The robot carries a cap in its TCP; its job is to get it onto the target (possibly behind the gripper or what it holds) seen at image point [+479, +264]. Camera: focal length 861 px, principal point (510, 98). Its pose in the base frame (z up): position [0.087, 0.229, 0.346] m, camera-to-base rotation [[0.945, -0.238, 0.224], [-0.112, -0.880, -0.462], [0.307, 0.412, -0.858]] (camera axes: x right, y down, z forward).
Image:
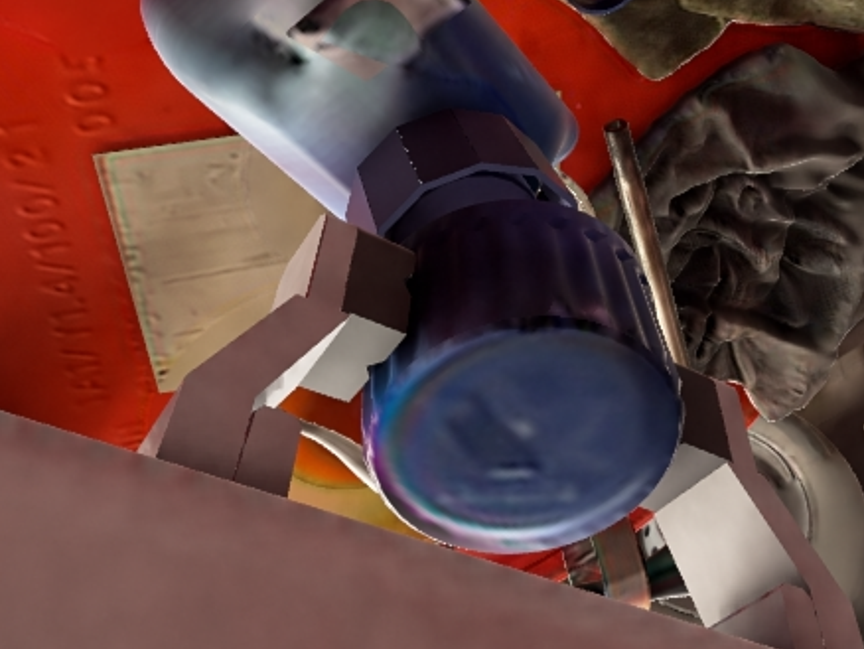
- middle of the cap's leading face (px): (508, 324)
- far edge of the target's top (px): (516, 341)
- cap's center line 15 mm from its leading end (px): (518, 389)
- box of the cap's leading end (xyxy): [360, 199, 650, 432]
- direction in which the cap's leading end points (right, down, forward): [-0.11, -0.42, 0.90]
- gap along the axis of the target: 17.3 mm
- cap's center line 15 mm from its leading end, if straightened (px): (538, 386)
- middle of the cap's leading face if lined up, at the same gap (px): (508, 324)
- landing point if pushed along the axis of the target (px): (479, 264)
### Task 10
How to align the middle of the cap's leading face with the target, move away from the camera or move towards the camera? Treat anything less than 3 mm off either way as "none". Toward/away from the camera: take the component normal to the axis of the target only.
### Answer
none
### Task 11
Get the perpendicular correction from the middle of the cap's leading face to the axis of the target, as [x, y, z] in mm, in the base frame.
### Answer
[0.0, 0.0, 0.0]
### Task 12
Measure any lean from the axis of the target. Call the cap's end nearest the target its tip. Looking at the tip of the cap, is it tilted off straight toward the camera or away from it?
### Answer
Away
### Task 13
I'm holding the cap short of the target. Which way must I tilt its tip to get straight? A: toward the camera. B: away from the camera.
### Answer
A
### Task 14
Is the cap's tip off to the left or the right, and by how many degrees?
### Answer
The right, 11°
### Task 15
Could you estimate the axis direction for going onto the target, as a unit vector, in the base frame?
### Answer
[0.00, 0.00, -1.00]
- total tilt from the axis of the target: 11 deg
